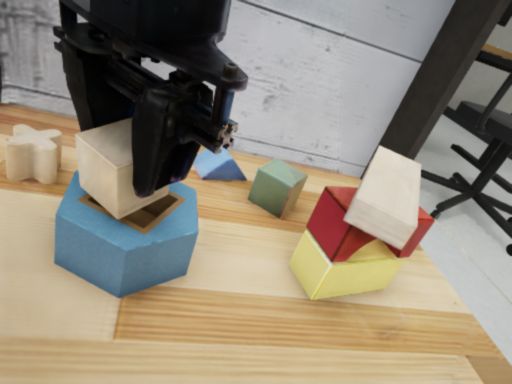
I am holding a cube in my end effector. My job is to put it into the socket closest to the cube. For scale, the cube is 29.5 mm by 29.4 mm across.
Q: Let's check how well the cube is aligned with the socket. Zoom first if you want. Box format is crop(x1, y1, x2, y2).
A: crop(20, 50, 220, 250)
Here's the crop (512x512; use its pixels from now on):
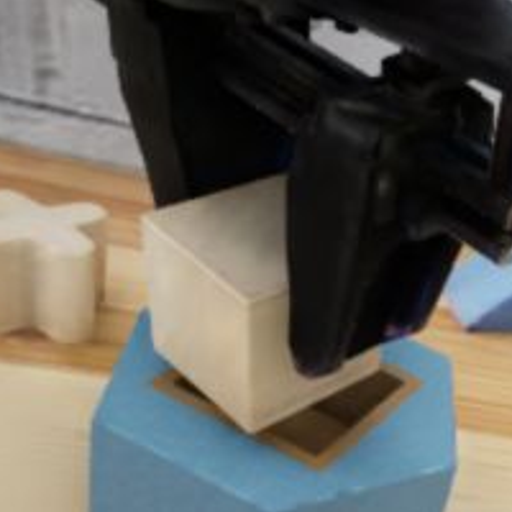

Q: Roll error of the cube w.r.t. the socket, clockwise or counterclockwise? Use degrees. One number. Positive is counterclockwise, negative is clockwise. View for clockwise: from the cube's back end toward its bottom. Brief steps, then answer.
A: Across its bottom, its midline runs from [199, 391] to [331, 332]
Matched to the socket, that would run from [216, 403] to [315, 323]
So it's rolled about 17° clockwise
=> -17

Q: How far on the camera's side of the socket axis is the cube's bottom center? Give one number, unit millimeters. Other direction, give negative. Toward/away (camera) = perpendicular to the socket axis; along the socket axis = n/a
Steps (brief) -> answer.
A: Bottom at [269, 360], socket at [295, 382]
Gap along the axis ≈ 4.6 mm
Pushed straight in, it lands at [266, 379]
Its miss has a component of 0.7 px closer to the camera
Scale that way ≈ 3.01 px/mm
Offset = 0.7 / 3.01 = 0.2 mm
=> +0.2

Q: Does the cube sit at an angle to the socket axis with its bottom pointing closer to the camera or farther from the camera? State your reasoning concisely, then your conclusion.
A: Bottom at [269, 360]
20 mm back along its center line: [269, 275]
If it were straight, that would be at [282, 270]
The difference has a component of 5.9 px closer to the camera
At about 2.76 px/mm, that's 5.9 / 2.76 = 2.1 mm
Its back end leans asin(2.1 / 20) = 6° that way, so its bottom points farther from the camera
=> Farther
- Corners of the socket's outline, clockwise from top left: [171, 383], [278, 320], [406, 382], [316, 457]
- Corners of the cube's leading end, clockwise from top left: [152, 349], [285, 296], [380, 371], [250, 437]
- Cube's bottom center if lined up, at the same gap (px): [298, 363]
